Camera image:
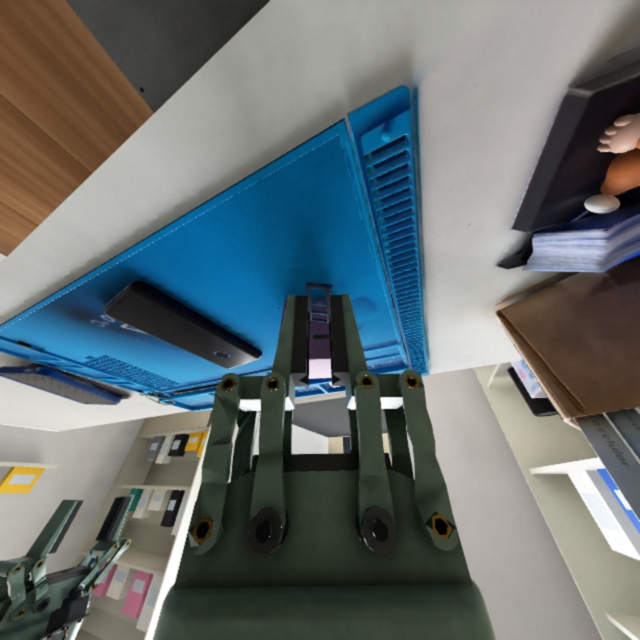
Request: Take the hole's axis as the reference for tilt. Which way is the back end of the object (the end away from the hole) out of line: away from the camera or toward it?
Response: Toward it
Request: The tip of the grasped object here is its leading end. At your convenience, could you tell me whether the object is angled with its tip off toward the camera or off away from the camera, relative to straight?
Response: Away
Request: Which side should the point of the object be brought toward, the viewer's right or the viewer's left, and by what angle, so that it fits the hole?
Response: The viewer's right, 2.8°
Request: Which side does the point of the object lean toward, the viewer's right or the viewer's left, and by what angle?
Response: The viewer's left, 2.8°
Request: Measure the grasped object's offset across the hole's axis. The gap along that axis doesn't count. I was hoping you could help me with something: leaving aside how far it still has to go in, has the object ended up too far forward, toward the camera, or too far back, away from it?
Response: forward
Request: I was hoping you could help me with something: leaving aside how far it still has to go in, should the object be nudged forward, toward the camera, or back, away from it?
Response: back
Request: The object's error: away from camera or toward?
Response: Toward the camera.
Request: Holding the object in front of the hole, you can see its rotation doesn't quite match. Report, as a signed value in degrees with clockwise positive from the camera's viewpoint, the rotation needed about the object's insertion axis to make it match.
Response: -8.8 degrees
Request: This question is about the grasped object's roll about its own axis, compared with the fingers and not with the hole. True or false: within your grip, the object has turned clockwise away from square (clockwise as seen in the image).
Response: True
